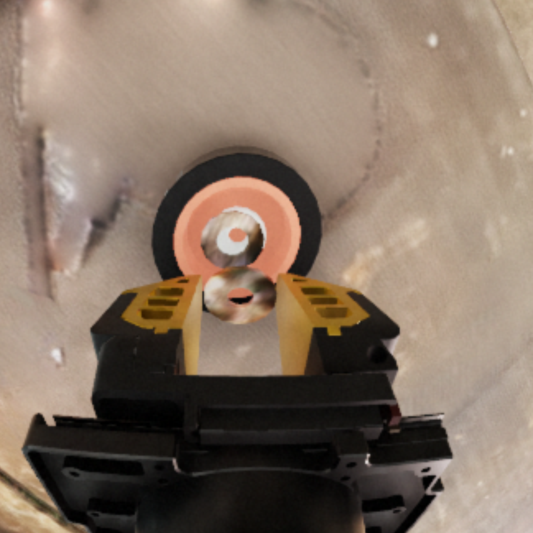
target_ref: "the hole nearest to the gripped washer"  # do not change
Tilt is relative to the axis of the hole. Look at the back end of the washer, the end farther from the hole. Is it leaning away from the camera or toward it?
Away
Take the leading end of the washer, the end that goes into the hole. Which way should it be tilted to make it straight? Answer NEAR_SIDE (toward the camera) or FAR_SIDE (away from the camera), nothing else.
FAR_SIDE
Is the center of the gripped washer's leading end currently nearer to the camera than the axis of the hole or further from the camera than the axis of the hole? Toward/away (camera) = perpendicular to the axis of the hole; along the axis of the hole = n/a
further
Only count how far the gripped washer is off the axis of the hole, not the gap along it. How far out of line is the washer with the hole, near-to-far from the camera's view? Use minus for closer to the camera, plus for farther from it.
+22.0 mm
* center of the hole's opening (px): (237, 240)
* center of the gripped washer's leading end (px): (240, 294)
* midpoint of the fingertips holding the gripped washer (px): (240, 288)
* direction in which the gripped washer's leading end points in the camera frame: [0.00, -0.60, 0.80]
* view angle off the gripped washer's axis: 40°
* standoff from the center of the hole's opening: 4.2 mm
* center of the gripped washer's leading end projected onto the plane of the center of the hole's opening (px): (239, 289)
